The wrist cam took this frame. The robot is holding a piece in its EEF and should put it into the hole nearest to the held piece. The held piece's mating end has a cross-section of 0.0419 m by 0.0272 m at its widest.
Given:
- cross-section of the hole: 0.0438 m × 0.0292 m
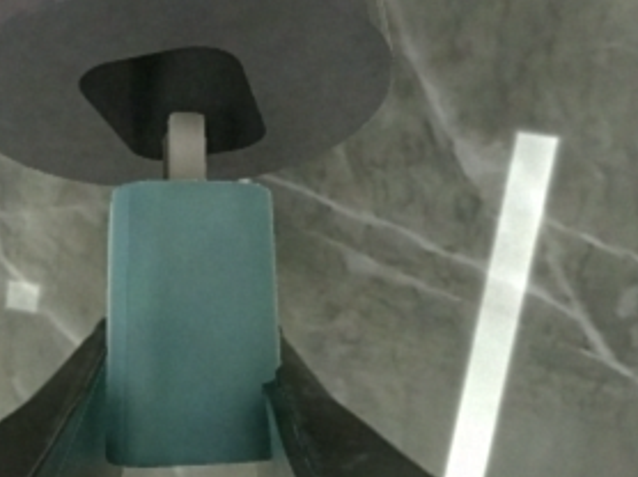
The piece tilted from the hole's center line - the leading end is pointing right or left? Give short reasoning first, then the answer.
Leading end at (182, 124)
50 mm back along its center line: (185, 397)
If it were straight, that would be at (202, 395)
The difference has a component of 16.7 px left
At about 5.89 px/mm, that's 16.7 / 5.89 = 2.8 mm
Its rear end leans asin(2.8 / 50) = 3° that way, so its leading end points right
=> right

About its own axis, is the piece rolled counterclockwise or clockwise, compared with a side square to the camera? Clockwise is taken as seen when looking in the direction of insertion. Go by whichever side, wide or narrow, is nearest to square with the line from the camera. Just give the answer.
clockwise

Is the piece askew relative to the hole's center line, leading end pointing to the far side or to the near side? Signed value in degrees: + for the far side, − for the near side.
-8

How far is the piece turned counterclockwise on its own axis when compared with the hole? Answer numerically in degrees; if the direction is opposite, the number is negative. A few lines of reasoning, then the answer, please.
Across its leading end, its midline runs from (165, 124) to (198, 125)
Matched to the hole, that would run from (166, 126) to (198, 123)
So it's rolled about 22° clockwise
=> -22

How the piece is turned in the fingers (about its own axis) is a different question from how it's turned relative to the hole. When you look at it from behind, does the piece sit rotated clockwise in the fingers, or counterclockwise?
clockwise

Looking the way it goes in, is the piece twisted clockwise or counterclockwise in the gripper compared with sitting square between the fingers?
It's twisted clockwise in the gripper.

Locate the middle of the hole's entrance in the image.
(180, 112)

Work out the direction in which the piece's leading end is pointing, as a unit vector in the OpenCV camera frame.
[-0.02, -0.97, 0.23]

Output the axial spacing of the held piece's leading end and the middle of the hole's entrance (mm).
2.7 mm

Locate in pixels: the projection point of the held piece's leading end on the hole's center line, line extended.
(181, 124)

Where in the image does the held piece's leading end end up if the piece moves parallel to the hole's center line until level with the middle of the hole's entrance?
(181, 111)

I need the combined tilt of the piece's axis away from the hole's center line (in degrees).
8 degrees
